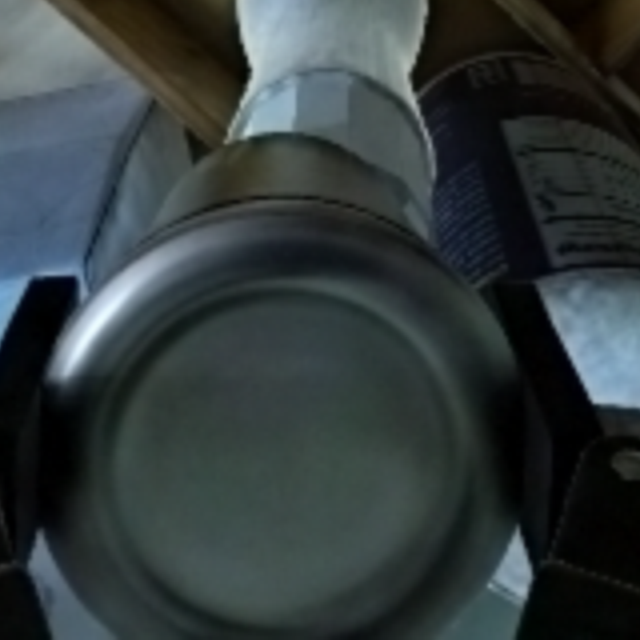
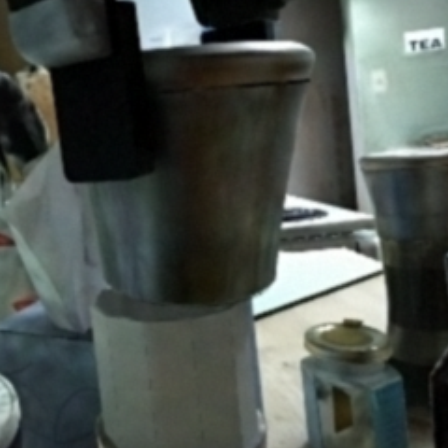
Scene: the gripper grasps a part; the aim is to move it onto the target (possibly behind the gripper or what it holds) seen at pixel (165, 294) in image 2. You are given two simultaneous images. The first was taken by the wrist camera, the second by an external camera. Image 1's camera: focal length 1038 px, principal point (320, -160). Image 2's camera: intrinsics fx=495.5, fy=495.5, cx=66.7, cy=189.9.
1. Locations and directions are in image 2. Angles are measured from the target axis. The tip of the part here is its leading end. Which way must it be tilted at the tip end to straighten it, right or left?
right

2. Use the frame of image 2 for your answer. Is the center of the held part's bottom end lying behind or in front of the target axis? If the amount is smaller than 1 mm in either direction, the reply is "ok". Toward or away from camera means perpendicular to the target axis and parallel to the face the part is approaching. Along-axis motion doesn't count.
behind

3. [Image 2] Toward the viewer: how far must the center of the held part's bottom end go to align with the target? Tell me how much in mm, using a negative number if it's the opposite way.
5.7

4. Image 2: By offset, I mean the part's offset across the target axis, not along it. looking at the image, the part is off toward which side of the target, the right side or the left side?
the right side

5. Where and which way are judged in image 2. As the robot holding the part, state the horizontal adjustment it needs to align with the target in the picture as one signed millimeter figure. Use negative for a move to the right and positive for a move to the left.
+6.3 mm

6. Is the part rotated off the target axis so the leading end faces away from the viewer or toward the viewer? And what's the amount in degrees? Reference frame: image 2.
away, 6 degrees
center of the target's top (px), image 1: (326, 258)
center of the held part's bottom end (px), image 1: (281, 259)
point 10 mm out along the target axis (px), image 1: (325, 288)
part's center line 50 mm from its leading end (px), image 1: (282, 416)
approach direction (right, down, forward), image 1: [0.02, -0.14, 0.99]
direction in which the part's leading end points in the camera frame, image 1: [-0.04, -0.03, 1.00]
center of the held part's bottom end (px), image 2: (185, 272)
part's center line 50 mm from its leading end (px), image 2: (180, 97)
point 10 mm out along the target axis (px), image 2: (161, 260)
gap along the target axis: 4.6 mm
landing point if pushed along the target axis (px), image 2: (187, 287)
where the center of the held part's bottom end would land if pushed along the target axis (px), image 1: (283, 246)

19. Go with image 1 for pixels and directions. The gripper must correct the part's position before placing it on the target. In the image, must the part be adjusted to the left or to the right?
To the right

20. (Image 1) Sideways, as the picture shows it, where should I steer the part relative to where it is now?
Further right
